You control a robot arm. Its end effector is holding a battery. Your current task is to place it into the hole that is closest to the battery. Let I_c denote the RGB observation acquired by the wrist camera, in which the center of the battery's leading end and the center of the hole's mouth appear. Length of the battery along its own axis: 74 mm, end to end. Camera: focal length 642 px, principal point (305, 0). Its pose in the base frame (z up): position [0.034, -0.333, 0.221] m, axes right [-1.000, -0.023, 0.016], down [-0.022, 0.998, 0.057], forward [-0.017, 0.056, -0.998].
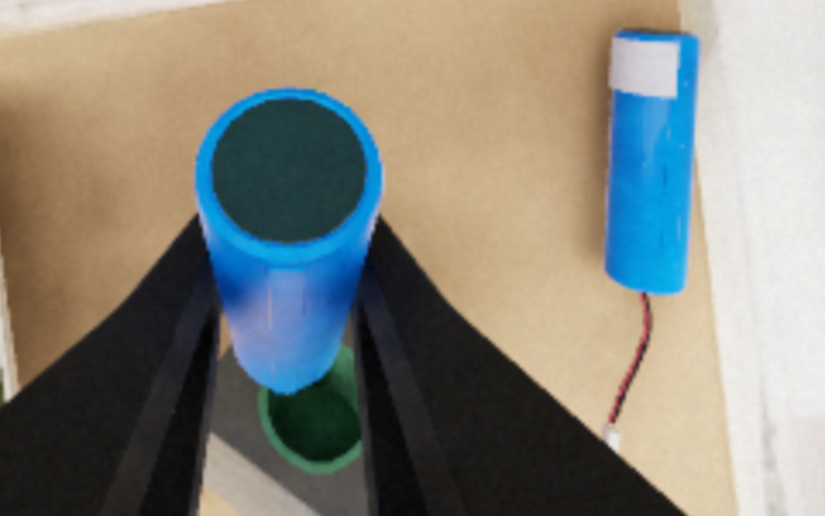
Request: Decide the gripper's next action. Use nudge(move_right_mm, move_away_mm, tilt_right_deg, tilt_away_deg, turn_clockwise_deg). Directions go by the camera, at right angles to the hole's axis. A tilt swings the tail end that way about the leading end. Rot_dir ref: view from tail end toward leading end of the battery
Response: nudge(7.7, -1.9, -1, 13, 0)

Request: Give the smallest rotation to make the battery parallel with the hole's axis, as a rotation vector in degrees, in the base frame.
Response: [13, 0, 0]

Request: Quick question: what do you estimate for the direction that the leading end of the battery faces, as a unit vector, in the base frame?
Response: [0.00, 0.69, -0.73]

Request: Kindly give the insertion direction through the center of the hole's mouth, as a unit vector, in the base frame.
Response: [0.00, 0.84, -0.55]

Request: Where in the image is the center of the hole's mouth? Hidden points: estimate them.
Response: (319, 400)

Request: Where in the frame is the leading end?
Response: (286, 330)

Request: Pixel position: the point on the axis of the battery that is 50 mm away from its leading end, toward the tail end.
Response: (287, 242)

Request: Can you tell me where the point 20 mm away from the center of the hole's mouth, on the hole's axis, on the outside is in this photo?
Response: (323, 358)

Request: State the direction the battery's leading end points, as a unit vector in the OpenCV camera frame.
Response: [-0.03, 0.64, 0.76]

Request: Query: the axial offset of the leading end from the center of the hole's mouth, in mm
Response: 26.7 mm

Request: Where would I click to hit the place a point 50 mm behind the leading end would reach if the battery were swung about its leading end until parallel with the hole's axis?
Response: (289, 171)

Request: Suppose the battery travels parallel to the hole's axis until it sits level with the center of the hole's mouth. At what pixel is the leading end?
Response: (285, 389)
